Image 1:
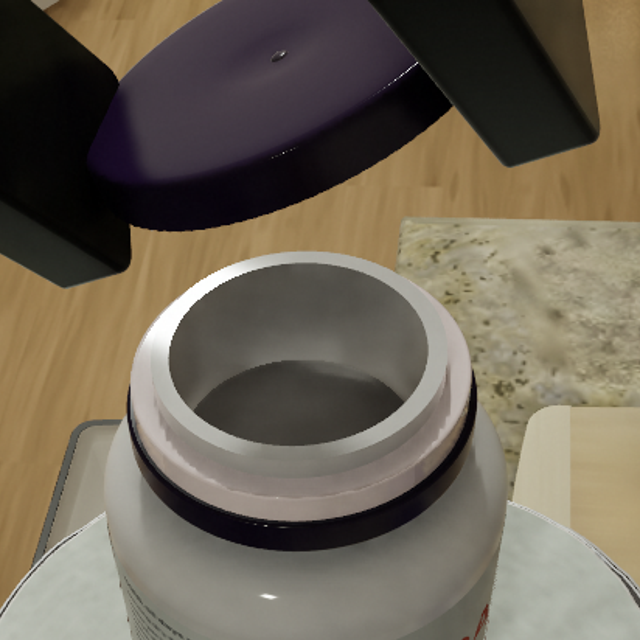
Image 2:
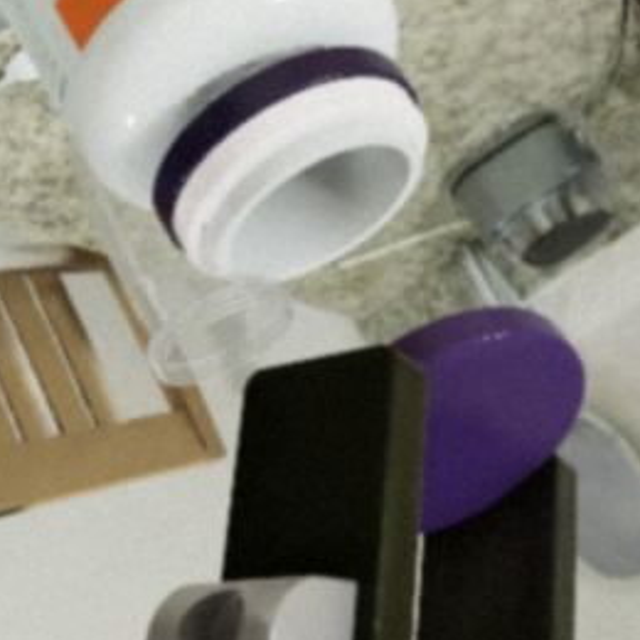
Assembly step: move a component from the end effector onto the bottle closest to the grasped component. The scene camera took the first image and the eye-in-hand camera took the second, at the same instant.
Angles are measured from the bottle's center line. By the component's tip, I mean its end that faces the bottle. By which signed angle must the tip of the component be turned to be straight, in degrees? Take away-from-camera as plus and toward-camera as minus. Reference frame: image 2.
-23°

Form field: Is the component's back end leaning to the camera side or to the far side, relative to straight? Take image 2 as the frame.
The back end leans 23° to the camera side.

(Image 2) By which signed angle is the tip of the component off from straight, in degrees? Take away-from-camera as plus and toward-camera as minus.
+23°
